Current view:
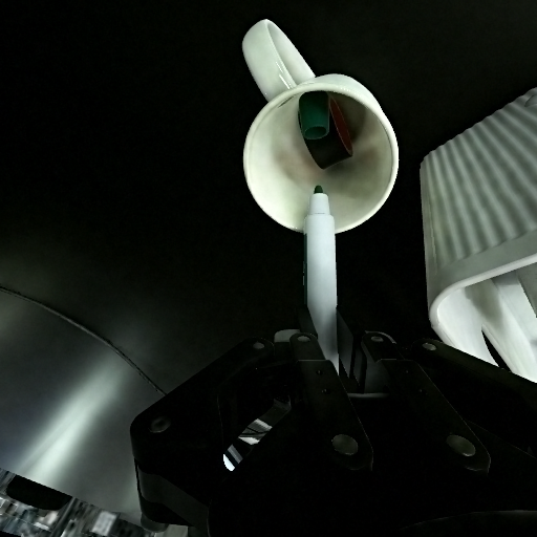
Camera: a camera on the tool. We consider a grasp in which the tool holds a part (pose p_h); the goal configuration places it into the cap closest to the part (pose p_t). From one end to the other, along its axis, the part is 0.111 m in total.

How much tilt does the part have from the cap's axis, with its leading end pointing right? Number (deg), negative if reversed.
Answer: 1

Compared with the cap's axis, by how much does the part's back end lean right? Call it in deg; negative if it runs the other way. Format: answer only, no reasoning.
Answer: -1

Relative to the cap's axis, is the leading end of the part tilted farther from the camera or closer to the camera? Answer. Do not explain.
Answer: farther

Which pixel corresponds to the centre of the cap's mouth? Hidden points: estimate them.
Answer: [315, 132]

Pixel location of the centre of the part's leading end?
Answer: [318, 186]

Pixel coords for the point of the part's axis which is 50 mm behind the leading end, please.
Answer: [319, 266]

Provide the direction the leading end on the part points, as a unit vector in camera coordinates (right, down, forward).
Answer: [0.02, -0.98, 0.22]

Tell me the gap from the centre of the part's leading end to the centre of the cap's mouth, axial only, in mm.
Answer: 35.1 mm

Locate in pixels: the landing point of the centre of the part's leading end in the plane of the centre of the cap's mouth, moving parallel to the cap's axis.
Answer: [316, 131]
